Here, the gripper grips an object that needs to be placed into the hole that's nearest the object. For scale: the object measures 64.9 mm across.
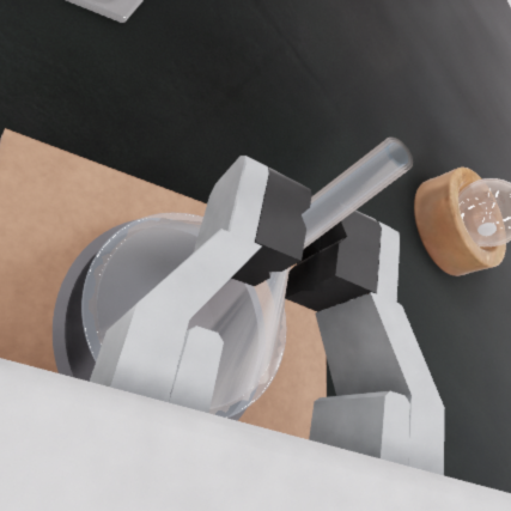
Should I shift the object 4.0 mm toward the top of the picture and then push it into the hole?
Not yet. That move goes the wrong way. Tilt the object's back end 9° toward the bottom of the picture and 6° further from the camera, pivoting on its leading end. Move the object 4.0 mm toward the bottom of the picture. Then push it straight in.
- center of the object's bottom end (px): (194, 310)
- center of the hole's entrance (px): (174, 329)
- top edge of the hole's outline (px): (145, 228)
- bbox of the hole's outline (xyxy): [64, 227, 258, 443]
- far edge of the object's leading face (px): (275, 283)
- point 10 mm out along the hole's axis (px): (190, 324)
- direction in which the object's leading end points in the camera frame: [-0.47, 0.38, 0.80]
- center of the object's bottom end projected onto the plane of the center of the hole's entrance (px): (166, 319)
